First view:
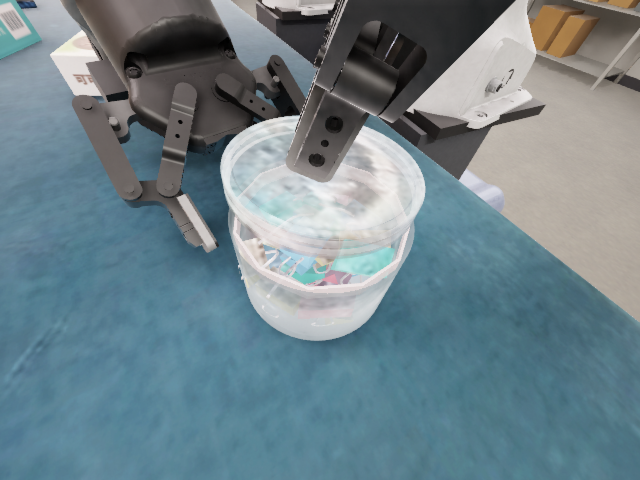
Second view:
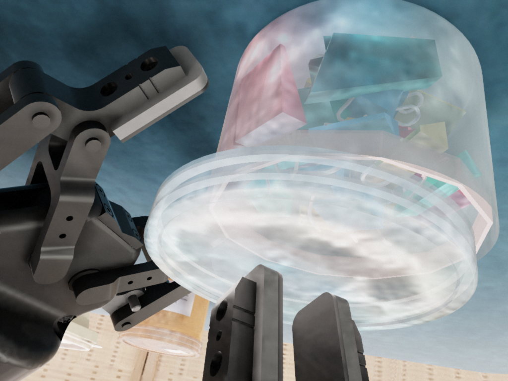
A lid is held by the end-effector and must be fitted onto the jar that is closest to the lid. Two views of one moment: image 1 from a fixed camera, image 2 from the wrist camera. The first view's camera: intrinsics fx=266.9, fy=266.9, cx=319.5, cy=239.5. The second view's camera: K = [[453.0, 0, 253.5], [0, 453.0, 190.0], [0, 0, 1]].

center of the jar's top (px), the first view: [322, 211]
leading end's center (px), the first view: [323, 182]
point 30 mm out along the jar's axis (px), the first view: [328, 164]
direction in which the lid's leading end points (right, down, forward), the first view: [-0.12, 0.64, 0.76]
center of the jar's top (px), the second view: [341, 231]
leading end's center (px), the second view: [304, 243]
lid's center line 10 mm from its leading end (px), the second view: [301, 271]
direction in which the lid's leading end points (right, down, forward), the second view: [0.18, -0.83, 0.53]
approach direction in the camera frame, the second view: [0.16, -0.86, 0.49]
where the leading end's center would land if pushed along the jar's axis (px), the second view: [307, 219]
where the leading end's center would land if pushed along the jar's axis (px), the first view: [321, 194]
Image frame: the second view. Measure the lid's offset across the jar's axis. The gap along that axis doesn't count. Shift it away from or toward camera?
Away
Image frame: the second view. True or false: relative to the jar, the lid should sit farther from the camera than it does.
True
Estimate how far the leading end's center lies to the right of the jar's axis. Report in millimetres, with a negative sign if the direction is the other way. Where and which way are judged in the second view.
-11.8
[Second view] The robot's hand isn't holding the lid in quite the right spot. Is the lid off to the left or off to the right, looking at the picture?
It's off to the left.
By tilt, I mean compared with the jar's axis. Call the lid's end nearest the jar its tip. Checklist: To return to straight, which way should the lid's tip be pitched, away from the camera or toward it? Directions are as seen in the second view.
The tip should be pitched 3.2° toward the camera.
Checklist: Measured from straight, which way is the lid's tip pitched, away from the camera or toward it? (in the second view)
The tip is pitched 3.2° away from the camera.
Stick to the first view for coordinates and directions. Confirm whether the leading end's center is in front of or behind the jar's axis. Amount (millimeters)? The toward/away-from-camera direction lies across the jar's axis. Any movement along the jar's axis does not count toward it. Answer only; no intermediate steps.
behind, 13.3 mm
